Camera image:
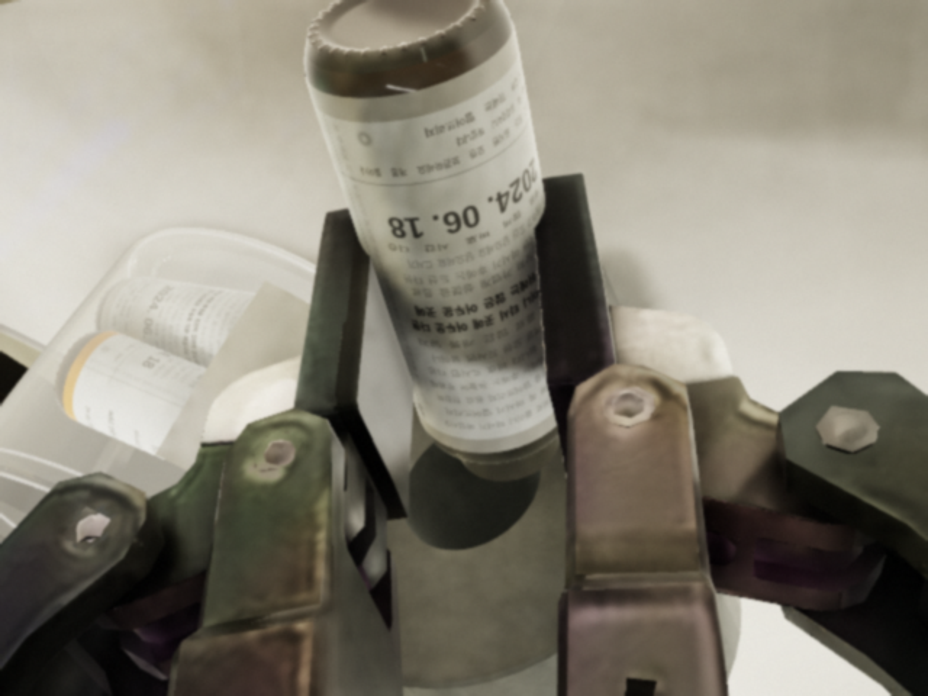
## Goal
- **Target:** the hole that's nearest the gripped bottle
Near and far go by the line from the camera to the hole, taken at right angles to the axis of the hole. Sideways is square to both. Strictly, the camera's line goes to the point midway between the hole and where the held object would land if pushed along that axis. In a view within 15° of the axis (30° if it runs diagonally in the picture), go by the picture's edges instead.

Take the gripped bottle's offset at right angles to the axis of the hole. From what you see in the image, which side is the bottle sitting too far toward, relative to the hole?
The right
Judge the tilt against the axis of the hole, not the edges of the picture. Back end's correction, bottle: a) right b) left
b
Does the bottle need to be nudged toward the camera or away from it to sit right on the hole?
Away from it
